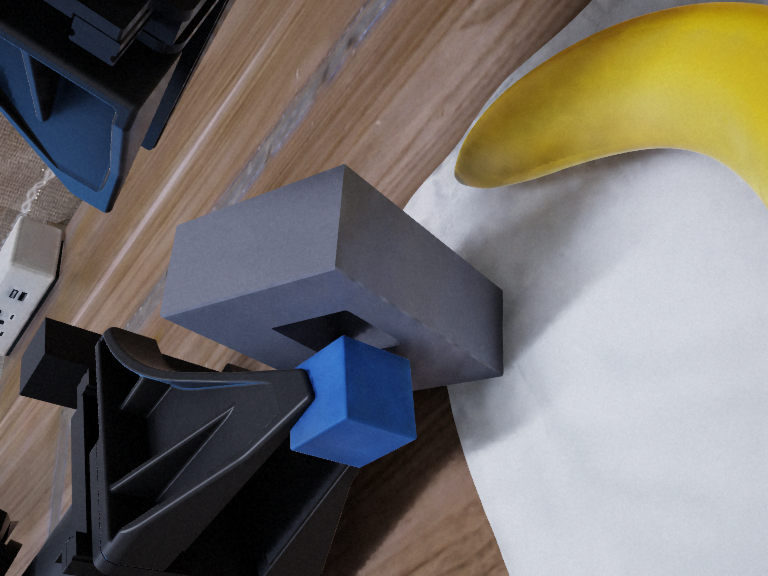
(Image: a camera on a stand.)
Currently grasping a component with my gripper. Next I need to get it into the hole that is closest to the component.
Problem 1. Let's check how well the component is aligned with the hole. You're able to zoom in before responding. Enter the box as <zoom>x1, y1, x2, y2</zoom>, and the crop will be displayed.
<zoom>240, 210, 500, 470</zoom>
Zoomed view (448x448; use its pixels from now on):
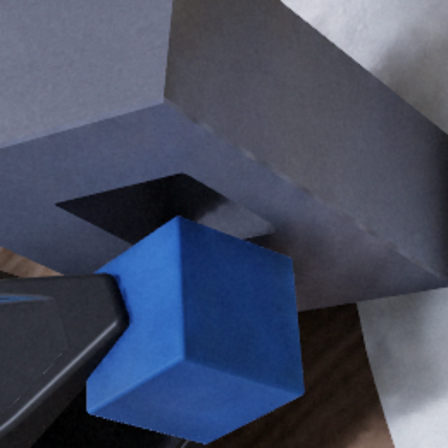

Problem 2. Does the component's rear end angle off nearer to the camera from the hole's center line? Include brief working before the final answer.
If it were straight, the component would be seen about 70° from end-on
It's seen about 61° from end-on
Its rear end leans 70 - 61 = 9° nearer to the camera, so its leading end points further from the camera
Final answer: yes

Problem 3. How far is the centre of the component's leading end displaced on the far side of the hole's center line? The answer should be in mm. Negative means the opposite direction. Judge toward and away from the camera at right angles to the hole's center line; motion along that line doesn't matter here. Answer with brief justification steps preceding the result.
Leading end at (189, 266), hole at (169, 217)
Gap along the axis ≈ 5.5 mm
Pushed straight in, it lands at (192, 236)
Its miss has a component of 17.3 px further from the camera
Scale that way ≈ 2.11 px/mm
Offset = 17.3 / 2.11 = 8.2 mm
Final answer: 8.2

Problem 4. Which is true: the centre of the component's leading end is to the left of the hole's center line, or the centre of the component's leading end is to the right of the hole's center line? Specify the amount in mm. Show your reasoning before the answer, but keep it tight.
Leading end at (189, 266), hole at (169, 217)
Gap along the axis ≈ 5.5 mm
Pushed straight in, it lands at (192, 236)
Its miss has a component of 24.4 px to the right
Scale that way ≈ 5.81 px/mm
Offset = 24.4 / 5.81 = 4.2 mm
Final answer: 4.2 mm right

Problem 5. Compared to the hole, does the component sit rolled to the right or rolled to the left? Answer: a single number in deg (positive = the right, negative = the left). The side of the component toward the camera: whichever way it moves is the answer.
-14
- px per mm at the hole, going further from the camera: 2.2
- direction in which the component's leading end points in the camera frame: [-0.06, -0.83, 0.56]
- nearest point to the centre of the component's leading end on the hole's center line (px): (166, 247)
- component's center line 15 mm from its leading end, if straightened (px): (182, 350)
